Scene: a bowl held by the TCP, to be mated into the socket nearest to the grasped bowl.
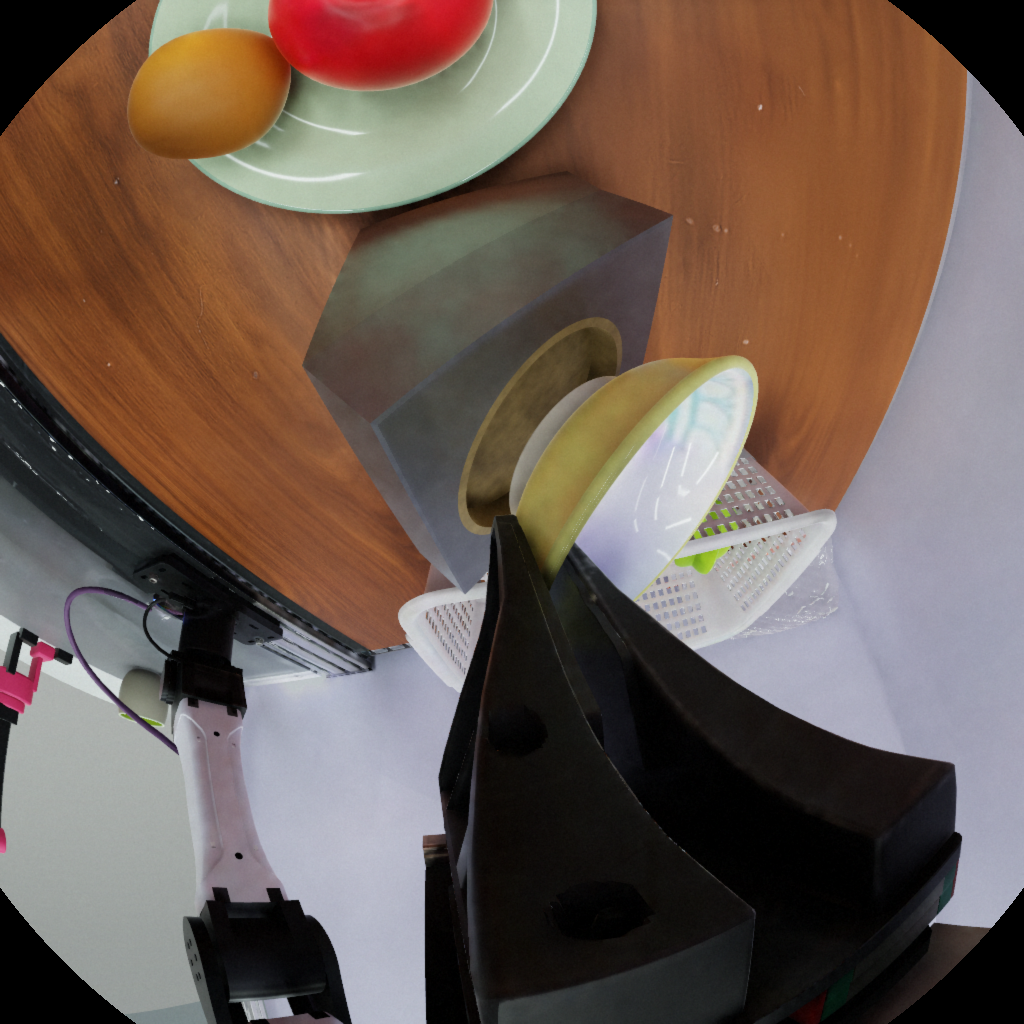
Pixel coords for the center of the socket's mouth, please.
(550, 433)

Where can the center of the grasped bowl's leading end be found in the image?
(577, 457)

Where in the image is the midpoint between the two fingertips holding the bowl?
(527, 512)

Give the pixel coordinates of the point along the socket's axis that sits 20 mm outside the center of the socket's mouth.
(592, 461)

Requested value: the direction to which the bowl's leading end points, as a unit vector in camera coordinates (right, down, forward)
[-0.64, -0.57, 0.51]

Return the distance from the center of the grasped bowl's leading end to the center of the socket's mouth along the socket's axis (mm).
13 mm

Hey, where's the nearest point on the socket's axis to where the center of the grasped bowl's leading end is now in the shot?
(577, 451)

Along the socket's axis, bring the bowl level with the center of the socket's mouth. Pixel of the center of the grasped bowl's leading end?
(550, 438)

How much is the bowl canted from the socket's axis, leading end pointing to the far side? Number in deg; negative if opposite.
11

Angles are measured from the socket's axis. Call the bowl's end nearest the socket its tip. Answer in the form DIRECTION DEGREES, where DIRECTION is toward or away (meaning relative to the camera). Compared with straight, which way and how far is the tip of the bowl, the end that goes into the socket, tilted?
away 11

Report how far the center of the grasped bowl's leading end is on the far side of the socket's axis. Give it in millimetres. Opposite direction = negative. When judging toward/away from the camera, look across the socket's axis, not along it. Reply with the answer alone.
4
